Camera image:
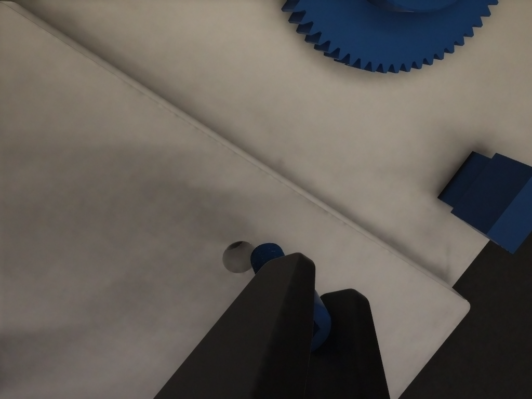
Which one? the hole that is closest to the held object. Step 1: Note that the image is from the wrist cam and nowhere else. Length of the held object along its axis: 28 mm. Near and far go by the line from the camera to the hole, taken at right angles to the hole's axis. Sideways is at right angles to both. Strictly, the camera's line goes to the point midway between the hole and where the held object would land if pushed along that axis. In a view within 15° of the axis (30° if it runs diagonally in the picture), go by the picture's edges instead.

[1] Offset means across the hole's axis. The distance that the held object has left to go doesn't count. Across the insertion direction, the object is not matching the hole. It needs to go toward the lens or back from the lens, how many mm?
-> Back from the lens, 2.1 mm.
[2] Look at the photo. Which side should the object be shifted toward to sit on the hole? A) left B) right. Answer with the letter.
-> A
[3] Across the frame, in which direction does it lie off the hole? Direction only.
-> right
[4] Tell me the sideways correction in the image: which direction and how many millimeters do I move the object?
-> Left, 5.9 mm
